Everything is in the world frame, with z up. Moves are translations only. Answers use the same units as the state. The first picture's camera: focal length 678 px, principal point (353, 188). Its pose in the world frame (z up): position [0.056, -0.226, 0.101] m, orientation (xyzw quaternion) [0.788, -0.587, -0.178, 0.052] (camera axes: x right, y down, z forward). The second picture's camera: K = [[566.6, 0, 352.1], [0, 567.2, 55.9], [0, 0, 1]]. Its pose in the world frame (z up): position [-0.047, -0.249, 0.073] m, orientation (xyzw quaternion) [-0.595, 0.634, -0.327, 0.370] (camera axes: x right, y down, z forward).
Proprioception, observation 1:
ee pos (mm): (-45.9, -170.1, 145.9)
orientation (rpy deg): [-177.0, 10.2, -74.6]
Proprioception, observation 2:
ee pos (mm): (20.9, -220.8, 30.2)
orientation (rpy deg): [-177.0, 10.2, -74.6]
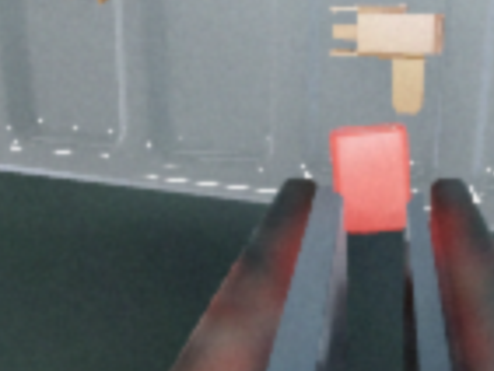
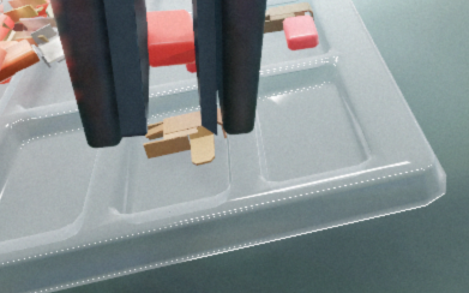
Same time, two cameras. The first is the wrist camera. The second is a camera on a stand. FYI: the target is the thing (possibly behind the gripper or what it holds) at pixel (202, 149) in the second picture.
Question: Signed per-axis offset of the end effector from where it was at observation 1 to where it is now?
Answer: (66.8, -50.7, -115.7)
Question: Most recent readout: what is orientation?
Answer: [-177.0, 10.2, -74.6]
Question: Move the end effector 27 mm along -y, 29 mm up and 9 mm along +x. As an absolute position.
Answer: (29.9, -247.8, 59.2)
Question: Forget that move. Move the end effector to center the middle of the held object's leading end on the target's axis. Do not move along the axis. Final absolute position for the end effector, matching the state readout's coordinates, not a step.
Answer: (26.5, -219.3, 30.2)
